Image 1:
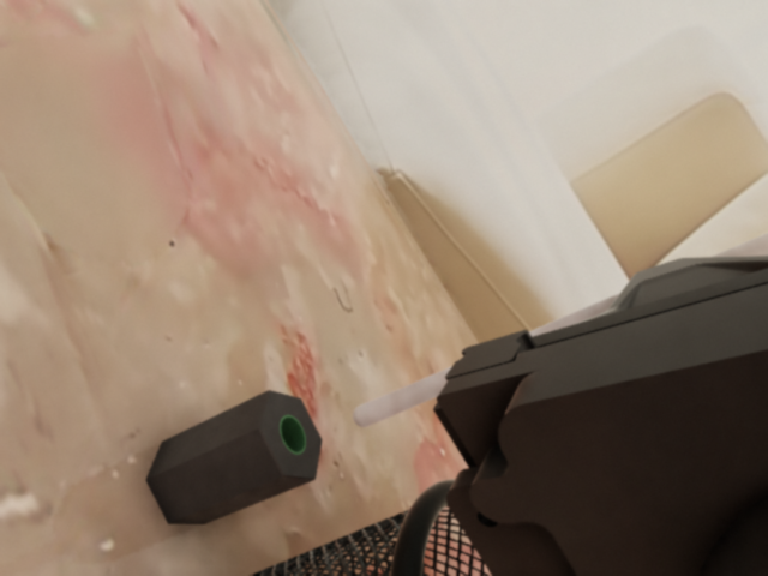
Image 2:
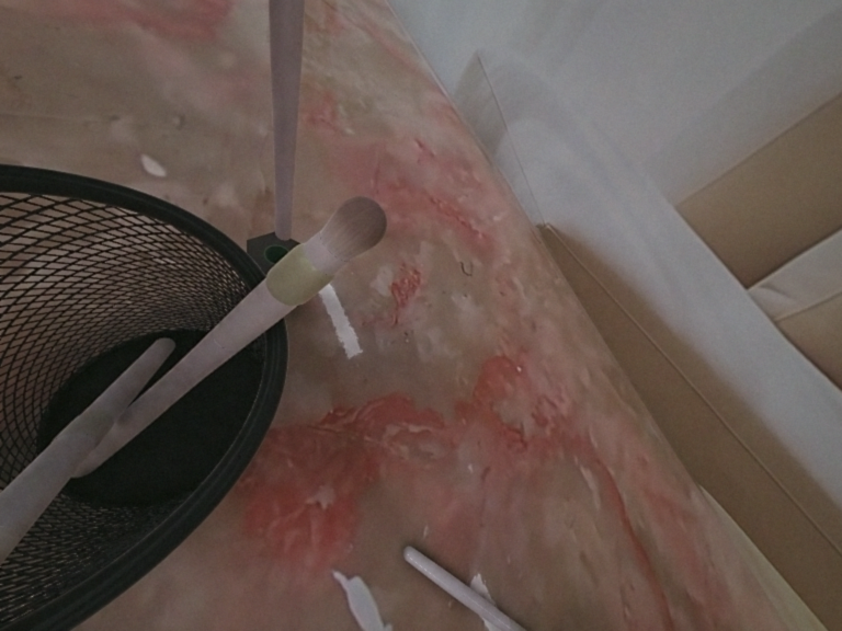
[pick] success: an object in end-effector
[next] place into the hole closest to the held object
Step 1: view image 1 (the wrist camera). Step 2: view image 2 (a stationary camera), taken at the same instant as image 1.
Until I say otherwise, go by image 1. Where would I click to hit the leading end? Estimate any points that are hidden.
[354, 419]
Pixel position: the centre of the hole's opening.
[293, 434]
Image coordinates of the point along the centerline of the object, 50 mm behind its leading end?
[514, 351]
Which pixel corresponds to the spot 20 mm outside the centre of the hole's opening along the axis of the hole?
[348, 409]
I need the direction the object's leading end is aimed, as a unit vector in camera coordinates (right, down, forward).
[-0.83, 0.42, 0.38]
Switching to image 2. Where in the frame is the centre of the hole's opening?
[277, 254]
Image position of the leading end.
[283, 237]
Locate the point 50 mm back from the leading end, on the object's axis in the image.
[285, 122]
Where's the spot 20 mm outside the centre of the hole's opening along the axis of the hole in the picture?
[277, 228]
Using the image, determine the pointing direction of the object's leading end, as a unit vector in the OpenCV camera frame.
[-0.45, 0.37, 0.81]
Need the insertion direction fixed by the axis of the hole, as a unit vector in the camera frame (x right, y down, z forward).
[-0.46, 0.38, 0.81]
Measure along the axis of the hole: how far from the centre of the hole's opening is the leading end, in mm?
19.1 mm
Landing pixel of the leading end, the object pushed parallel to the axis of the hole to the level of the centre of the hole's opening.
[282, 261]
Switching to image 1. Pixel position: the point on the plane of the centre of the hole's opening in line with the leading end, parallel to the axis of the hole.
[301, 442]
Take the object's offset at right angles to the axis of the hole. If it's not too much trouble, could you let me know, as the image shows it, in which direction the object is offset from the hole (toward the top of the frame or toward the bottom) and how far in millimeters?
Toward the bottom of the frame, 3.2 mm
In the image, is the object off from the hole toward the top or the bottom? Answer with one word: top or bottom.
bottom
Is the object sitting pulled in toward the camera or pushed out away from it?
Pushed out away from the camera, 2.6 mm.
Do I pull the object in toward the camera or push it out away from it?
Pull it in toward the camera, 2.6 mm.
